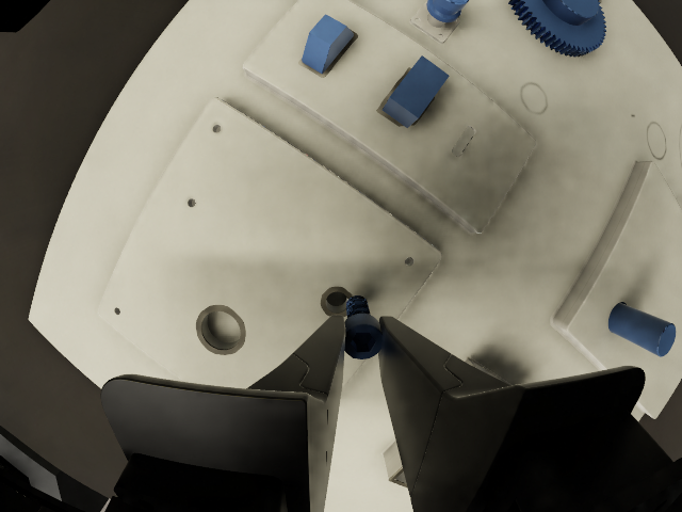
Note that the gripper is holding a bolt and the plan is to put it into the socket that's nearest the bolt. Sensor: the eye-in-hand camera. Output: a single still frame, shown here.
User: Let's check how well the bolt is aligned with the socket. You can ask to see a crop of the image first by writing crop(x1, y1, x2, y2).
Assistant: crop(300, 260, 410, 370)
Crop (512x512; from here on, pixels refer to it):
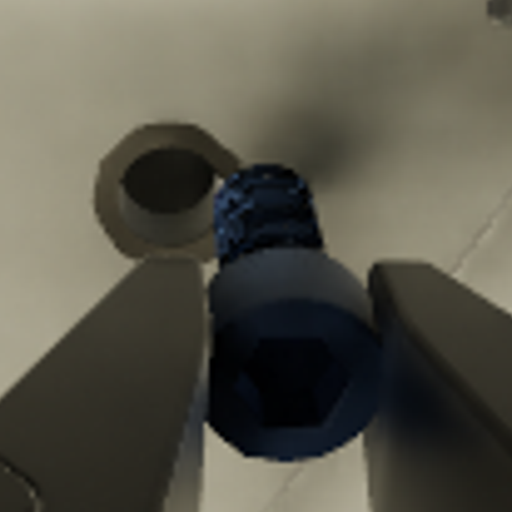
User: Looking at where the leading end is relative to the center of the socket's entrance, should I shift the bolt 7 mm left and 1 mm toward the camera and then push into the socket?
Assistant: No. Tilt the bolt's tail end 2.1° right and 7.4° toward the camera, pivoting on its leading end. Then make that move, and push it straight in.
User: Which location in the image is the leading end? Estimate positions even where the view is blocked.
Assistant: [262, 206]
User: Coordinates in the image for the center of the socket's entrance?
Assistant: [170, 198]
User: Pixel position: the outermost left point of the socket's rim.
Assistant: [117, 207]
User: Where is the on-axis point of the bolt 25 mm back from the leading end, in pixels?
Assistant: [288, 359]
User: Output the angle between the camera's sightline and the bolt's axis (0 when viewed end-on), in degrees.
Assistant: 24.8°
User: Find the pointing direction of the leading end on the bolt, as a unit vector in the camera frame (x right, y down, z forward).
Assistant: [-0.03, -0.28, 0.96]
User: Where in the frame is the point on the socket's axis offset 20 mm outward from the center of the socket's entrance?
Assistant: [178, 278]
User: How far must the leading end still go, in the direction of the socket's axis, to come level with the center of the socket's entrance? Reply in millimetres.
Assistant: 2 mm
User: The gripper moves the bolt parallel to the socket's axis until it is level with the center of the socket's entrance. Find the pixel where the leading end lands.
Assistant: [260, 198]
